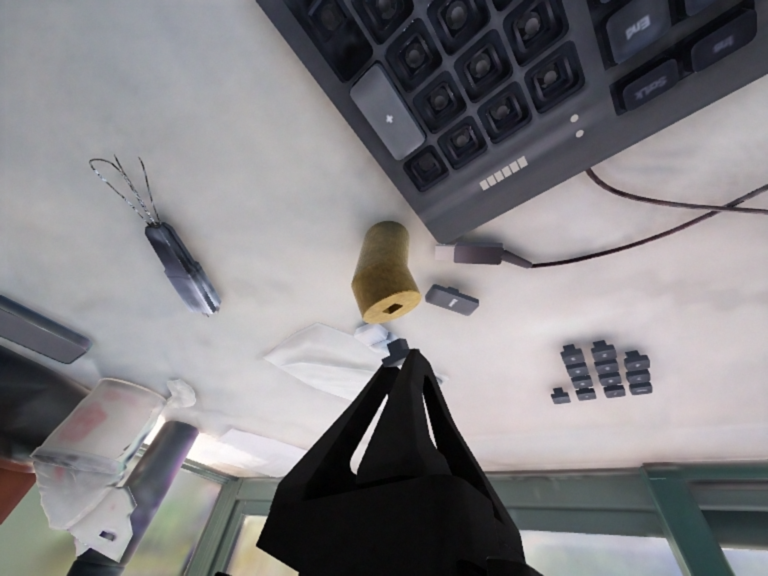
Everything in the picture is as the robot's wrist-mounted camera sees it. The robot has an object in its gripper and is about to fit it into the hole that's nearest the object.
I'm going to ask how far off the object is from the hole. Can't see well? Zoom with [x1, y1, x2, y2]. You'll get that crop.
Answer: [320, 290, 430, 400]
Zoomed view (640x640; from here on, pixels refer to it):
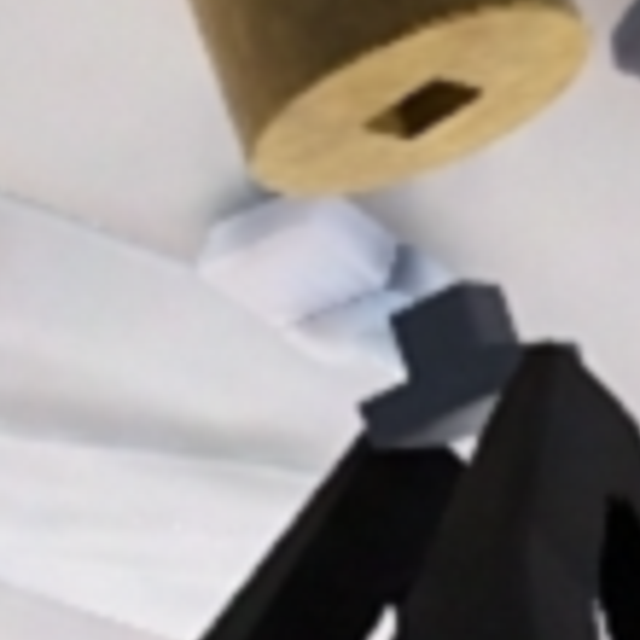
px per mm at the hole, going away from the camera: 3.9
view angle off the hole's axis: 69°
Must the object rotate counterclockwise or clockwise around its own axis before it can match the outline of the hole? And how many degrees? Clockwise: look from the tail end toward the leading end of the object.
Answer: Can't tell exactly from this view: somewhere between 10° clockwise and 21° counterclockwise. A closer look or another angle would help.
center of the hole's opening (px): [423, 109]
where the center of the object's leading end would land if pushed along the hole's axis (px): [384, 152]
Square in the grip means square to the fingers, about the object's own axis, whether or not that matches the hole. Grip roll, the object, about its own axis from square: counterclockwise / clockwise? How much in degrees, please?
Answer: Hard to tell from this view: probably between 21° clockwise and 9° counterclockwise. I'd look again from closer, or from another side.
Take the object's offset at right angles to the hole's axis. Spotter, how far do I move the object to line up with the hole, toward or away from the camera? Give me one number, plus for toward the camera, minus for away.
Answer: +6.7 mm
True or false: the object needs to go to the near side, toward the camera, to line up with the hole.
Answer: True
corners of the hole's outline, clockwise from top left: [356, 128], [436, 76], [488, 91], [411, 140]
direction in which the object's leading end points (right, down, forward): [-0.31, -0.87, 0.38]
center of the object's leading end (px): [444, 299]
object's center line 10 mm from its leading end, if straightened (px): [484, 399]
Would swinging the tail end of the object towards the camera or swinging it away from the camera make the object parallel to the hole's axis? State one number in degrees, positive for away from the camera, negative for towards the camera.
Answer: -3
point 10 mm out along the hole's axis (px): [462, 203]
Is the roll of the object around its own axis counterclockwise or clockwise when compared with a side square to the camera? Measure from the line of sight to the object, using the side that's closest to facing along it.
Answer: counterclockwise
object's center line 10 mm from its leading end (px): [479, 402]
